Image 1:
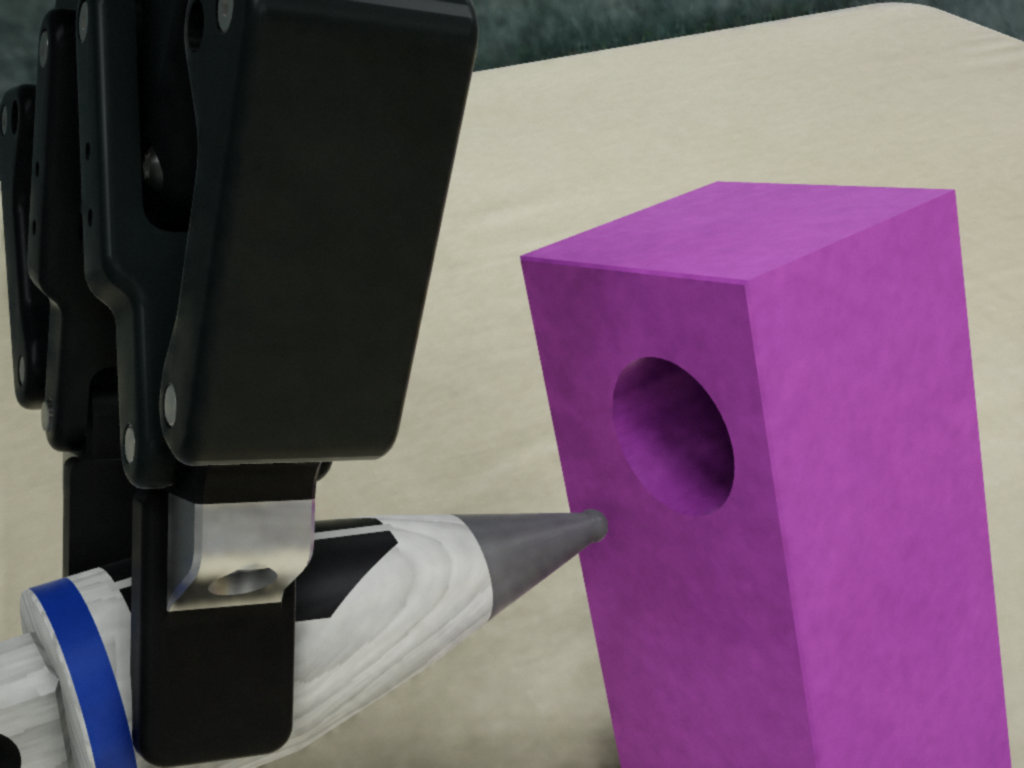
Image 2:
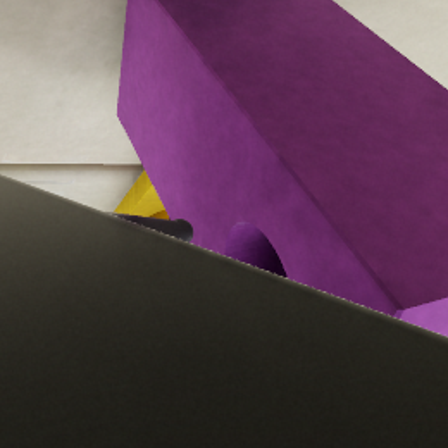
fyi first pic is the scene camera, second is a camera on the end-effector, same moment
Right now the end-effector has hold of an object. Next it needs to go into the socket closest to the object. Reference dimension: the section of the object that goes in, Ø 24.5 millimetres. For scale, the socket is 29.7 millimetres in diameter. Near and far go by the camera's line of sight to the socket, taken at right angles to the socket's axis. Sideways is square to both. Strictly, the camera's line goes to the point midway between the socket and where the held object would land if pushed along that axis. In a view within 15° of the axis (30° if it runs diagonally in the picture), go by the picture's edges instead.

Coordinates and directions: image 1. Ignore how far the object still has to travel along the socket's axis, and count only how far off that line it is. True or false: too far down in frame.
True

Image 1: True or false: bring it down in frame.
False

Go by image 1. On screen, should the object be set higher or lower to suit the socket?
higher

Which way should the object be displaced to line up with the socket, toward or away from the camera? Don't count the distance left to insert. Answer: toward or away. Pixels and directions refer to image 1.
toward

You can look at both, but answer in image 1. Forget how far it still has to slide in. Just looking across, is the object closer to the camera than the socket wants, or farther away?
farther away

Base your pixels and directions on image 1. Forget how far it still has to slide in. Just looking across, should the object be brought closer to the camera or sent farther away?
closer

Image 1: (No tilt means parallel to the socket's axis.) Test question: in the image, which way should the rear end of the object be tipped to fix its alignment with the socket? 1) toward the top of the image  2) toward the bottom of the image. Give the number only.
2

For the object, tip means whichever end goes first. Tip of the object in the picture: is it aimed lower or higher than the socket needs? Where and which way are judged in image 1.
lower

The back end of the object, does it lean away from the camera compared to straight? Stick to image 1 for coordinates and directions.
Yes
